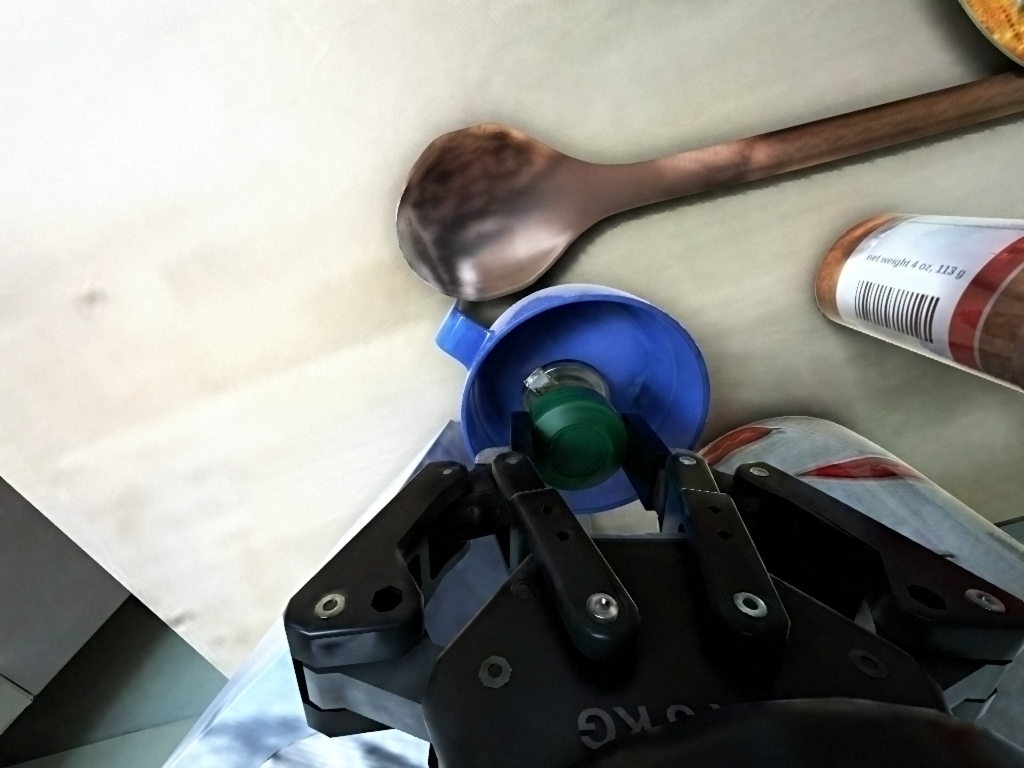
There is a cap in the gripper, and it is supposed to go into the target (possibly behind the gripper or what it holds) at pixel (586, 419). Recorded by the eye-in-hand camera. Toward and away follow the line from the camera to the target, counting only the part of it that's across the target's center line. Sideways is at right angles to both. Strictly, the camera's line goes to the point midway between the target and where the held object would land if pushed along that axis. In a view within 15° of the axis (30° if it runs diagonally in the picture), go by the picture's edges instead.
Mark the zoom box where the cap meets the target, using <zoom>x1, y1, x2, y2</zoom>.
<zoom>330, 180, 820, 670</zoom>
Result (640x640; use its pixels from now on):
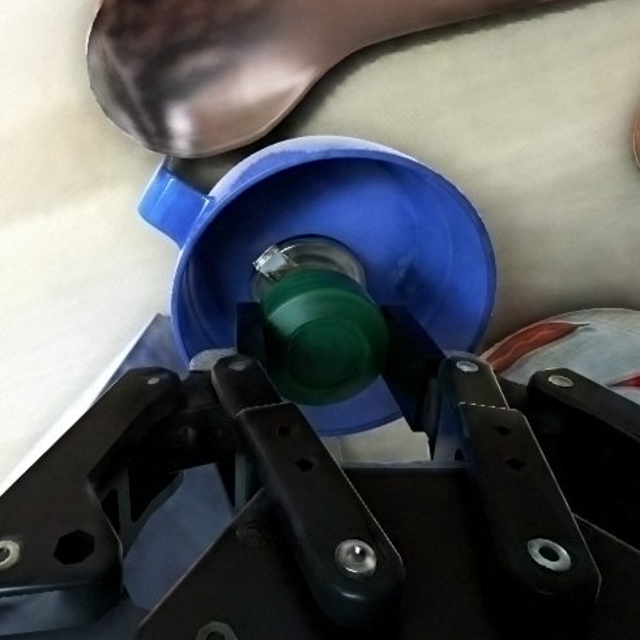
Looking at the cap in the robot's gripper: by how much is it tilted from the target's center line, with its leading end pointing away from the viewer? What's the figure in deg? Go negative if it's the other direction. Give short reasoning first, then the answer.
If it were straight, the cap would be seen about 33° from end-on
It's seen about 31° from end-on
Its tail end leans 33 - 31 = 2° toward the viewer, so its leading end points away from the viewer
=> 2
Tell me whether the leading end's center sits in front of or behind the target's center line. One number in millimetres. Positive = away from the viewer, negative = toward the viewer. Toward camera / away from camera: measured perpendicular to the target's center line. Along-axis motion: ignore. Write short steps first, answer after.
Leading end at (314, 325), target at (334, 312)
Gap along the axis ≈ 2.8 mm
Pushed straight in, it lands at (312, 320)
Its miss has a component of 0.5 px away from the viewer
Scale that way ≈ 2.58 px/mm
Offset = 0.5 / 2.58 = 0.2 mm
=> 0.2
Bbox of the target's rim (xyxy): [178, 157, 490, 433]
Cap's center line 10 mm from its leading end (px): (319, 340)
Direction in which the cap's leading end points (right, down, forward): [-0.03, -0.38, 0.92]
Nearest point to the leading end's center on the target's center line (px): (336, 316)
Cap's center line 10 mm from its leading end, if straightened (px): (319, 341)
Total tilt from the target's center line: 2 deg
